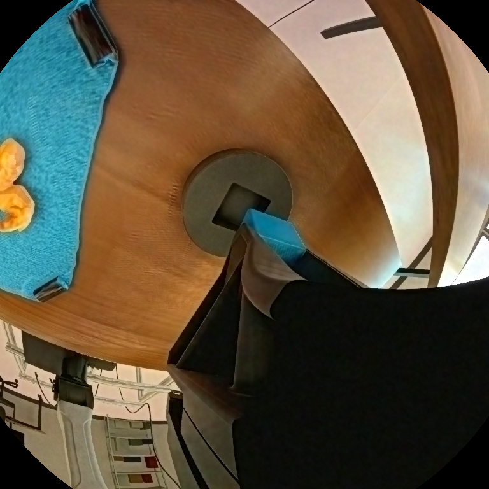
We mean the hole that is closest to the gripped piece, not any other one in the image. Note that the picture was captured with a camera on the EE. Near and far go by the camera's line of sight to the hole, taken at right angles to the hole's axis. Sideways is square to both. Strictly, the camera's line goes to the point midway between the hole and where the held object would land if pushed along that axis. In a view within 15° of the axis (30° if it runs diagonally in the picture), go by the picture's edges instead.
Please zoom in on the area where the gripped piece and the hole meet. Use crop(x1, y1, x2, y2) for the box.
crop(200, 160, 320, 280)
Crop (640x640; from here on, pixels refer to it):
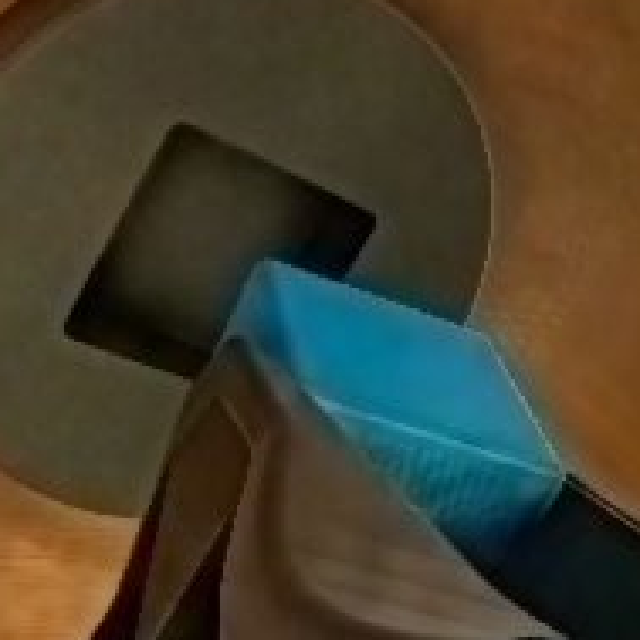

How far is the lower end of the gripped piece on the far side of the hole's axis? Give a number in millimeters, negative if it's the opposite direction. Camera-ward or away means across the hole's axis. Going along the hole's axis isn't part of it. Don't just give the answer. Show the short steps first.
Leading end at [327, 395], hole at [223, 273]
Gap along the axis ≈ 28.9 mm
Pushed straight in, it lands at [246, 286]
Its miss has a component of 24.5 px to the far side
Scale that way ≈ 6.13 px/mm
Offset = 24.5 / 6.13 = 4.0 mm
Answer: 4.0

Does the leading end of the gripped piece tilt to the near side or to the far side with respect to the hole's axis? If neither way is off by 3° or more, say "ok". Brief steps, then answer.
Leading end at [327, 395]
10 mm back along its center line: [342, 443]
If it were straight, that would be at [361, 443]
The difference has a component of 9.5 px to the near side
At about 6.63 px/mm, that's 9.5 / 6.63 = 1.4 mm
Its tail end leans asin(1.4 / 10) = 8° that way, so its leading end points to the far side
Answer: far side

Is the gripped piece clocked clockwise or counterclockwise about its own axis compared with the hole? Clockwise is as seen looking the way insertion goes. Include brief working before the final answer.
Across its leading end, its midline runs from [208, 359] to [436, 430]
Matched to the hole, that would run from [217, 343] to [427, 444]
So it's rolled about 8° counterclockwise
Answer: counterclockwise

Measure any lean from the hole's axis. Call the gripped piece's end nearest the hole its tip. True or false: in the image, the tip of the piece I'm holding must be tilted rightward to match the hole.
False

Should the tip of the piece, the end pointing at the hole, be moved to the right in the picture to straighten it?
No
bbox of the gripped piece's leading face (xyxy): [165, 250, 491, 518]
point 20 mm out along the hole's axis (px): [274, 344]
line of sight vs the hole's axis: 32°
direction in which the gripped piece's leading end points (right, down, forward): [-0.10, -0.57, 0.82]
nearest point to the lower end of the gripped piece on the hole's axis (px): [301, 381]
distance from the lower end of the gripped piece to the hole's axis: 4.3 mm
